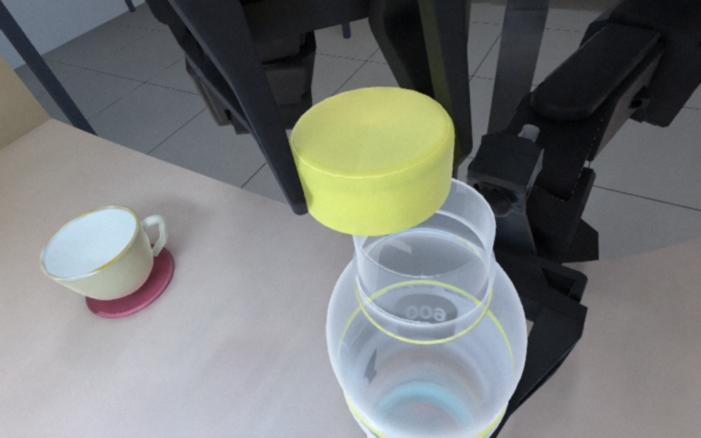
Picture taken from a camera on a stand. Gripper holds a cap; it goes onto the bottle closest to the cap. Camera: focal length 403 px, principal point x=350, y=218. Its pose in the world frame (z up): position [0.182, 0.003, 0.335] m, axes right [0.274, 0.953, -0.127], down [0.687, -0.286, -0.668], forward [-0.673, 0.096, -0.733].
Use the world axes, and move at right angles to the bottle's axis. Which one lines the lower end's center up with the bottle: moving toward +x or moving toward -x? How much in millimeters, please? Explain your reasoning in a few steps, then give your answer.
Move to the right ≈ 12.0 mm, along [0.31, 0.95, 0.00]
Move away from the viewer ≈ -12.6 mm, along [-0.95, 0.31, 0.00]
x: 12.0 × 0.31 + -12.6 × -0.95 = 15.7 mm
=> 15.7 mm +x
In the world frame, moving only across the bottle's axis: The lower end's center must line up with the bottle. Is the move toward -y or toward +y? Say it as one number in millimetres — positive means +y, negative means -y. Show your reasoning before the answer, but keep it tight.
Move to the right ≈ 12.0 mm, along [0.31, 0.95, 0.00]
Move away from the viewer ≈ -12.6 mm, along [-0.95, 0.31, 0.00]
y: 12.0 × 0.95 + -12.6 × 0.31 = 7.5 mm
=> 7.5
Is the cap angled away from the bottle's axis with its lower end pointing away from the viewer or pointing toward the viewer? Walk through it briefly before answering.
Lower end at x=374, y=181
10 mm back along its center line: x=371, y=152
If it were straight, that would be at x=371, y=153
The difference has a component of 0.8 px away from the viewer
At about 2.41 px/mm, that's 0.8 / 2.41 = 0.3 mm
Its top leans asin(0.3 / 10) = 2° that way, so its lower end points toward the viewer
=> toward
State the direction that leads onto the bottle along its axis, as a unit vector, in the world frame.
[0.00, 0.00, -1.00]
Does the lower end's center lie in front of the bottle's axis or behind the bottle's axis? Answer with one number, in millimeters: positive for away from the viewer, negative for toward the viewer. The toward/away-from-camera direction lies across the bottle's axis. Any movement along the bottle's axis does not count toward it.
12.6
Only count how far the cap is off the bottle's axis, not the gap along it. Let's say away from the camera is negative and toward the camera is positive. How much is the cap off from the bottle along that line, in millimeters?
-12.6 mm
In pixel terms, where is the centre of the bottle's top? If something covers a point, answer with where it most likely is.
x=421, y=220
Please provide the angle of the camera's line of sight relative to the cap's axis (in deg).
49
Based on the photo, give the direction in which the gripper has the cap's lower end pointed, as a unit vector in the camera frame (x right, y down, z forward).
[0.12, 0.69, 0.71]
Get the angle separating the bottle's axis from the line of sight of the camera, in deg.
42
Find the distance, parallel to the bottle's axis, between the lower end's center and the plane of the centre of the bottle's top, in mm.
3.6 mm
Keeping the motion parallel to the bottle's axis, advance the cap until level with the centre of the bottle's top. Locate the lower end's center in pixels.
x=375, y=190
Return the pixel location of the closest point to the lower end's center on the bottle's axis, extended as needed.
x=421, y=211
